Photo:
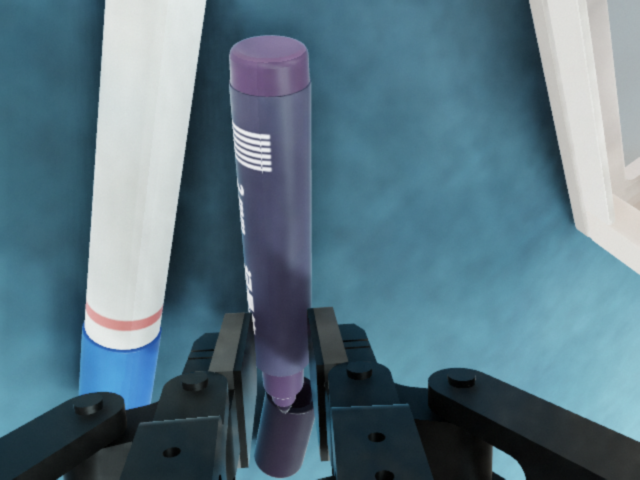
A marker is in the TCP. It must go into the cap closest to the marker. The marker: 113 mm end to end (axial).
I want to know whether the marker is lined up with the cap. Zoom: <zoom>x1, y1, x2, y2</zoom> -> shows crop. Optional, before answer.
<zoom>190, 320, 350, 480</zoom>
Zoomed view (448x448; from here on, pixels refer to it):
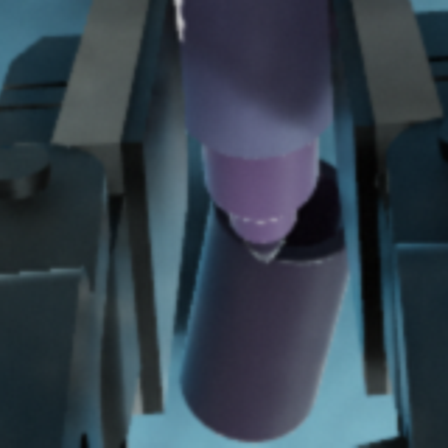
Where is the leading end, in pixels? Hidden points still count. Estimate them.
[265, 256]
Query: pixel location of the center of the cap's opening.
[289, 202]
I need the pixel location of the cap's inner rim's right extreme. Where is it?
[343, 215]
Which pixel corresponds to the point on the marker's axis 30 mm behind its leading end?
[256, 65]
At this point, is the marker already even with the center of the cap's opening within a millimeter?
Yes
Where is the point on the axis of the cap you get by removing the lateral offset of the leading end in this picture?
[290, 197]
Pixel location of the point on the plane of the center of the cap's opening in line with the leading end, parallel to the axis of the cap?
[263, 261]
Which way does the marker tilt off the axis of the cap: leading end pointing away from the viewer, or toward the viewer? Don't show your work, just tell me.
Away
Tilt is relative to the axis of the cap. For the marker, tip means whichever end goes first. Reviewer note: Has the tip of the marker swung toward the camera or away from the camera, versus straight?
The tip has swung 7° away from the camera.
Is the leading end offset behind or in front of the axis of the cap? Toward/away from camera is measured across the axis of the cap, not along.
In front
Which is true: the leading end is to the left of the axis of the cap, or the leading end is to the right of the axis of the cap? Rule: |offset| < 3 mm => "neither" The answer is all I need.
neither
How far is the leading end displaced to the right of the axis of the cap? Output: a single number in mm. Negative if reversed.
-1.4
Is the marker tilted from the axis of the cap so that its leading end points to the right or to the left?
Right
